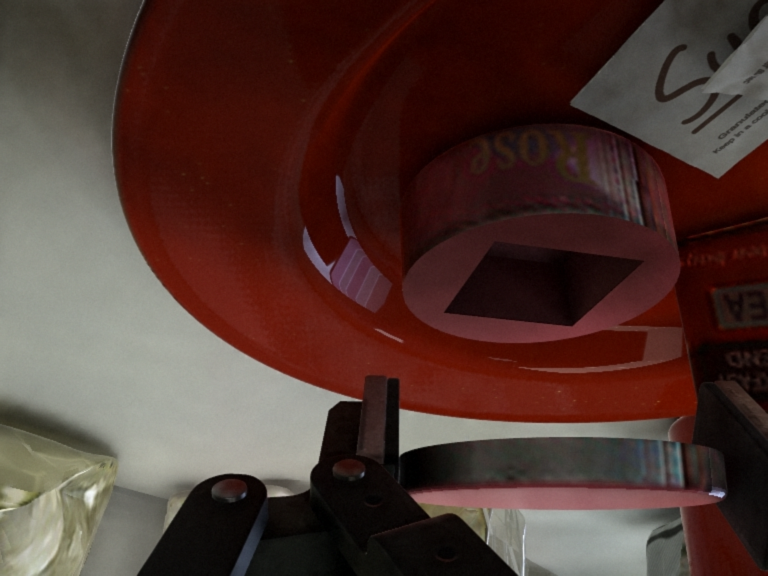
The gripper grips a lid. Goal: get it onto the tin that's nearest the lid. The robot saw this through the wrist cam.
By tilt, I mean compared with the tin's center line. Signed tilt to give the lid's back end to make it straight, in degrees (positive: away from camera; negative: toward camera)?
-8°

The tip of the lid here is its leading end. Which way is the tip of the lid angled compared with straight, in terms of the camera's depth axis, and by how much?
Toward the camera, 8°

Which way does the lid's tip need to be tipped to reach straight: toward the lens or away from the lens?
Away from the lens, by 8°.

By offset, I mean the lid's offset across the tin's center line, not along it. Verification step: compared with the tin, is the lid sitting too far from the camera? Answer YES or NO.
NO

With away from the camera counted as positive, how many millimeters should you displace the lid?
3.8 mm

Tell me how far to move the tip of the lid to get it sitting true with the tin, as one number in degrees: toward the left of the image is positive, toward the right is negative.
3°
